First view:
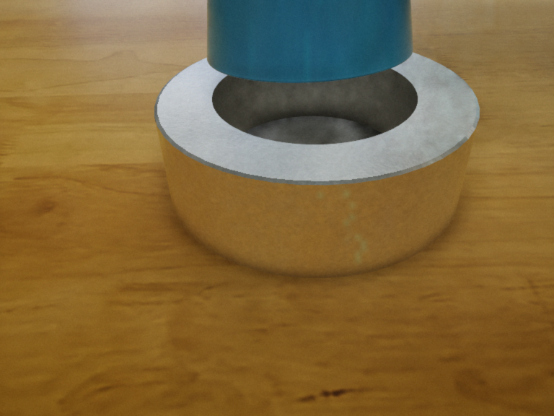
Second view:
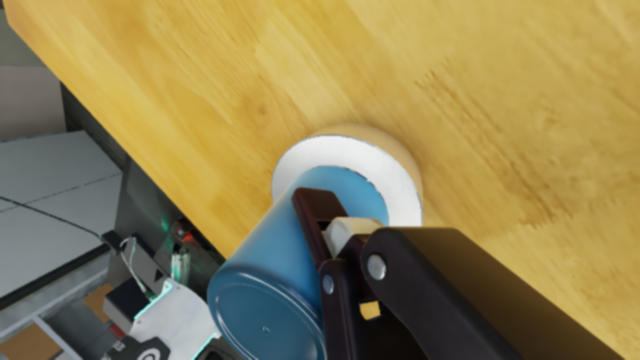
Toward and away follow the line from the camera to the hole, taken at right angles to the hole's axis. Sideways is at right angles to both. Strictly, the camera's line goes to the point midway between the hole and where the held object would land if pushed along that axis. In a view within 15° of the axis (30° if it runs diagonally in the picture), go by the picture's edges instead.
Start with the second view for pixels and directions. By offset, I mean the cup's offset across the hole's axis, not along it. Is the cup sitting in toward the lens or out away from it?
in
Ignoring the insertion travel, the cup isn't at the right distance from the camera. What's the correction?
Move it farther from the camera.
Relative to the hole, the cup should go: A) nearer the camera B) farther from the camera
B
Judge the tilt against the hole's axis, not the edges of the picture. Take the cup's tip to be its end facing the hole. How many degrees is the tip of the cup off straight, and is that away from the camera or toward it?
6°, away from the camera
